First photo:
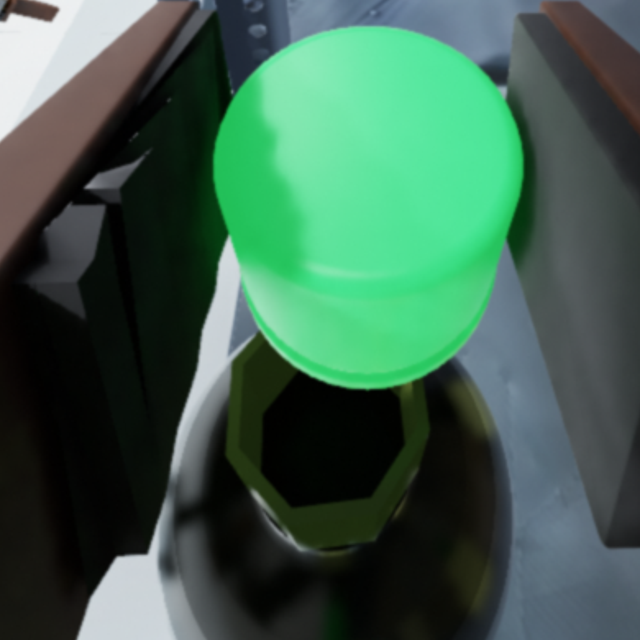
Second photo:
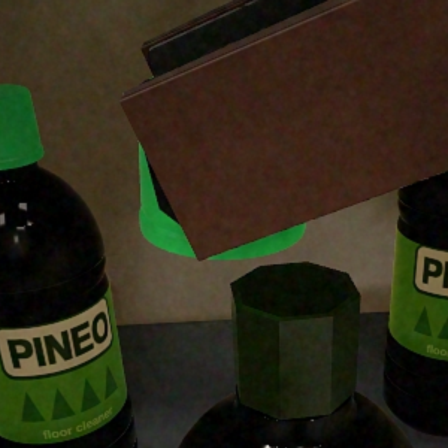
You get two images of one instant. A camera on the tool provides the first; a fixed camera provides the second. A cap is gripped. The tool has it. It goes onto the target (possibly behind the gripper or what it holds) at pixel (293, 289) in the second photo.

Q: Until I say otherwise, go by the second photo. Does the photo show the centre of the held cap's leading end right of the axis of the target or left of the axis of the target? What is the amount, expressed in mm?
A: 12.6 mm left
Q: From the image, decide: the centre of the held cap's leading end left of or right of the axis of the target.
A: left
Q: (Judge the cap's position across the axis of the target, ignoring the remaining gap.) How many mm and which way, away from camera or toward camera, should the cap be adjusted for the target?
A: 4.4 mm toward the camera.
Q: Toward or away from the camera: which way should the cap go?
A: Toward the camera
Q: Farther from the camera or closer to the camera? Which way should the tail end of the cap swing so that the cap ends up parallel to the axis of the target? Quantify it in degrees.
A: 0°
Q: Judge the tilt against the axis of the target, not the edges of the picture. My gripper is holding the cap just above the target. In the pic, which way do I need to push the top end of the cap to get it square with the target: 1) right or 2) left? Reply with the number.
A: 2
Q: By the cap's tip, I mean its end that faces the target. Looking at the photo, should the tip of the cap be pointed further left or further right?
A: It should be pointed further right.
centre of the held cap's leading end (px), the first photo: (368, 247)
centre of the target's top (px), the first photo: (327, 392)
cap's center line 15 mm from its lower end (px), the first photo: (368, 186)
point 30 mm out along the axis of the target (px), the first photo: (314, 282)
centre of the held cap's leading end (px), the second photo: (223, 225)
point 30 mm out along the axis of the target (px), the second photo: (291, 127)
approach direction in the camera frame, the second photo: [0.04, 0.85, 0.53]
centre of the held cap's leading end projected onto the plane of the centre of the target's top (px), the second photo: (226, 281)
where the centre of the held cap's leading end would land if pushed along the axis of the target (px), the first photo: (367, 287)
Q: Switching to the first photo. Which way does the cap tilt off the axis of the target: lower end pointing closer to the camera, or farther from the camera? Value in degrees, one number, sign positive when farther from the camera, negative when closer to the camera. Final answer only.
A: 3
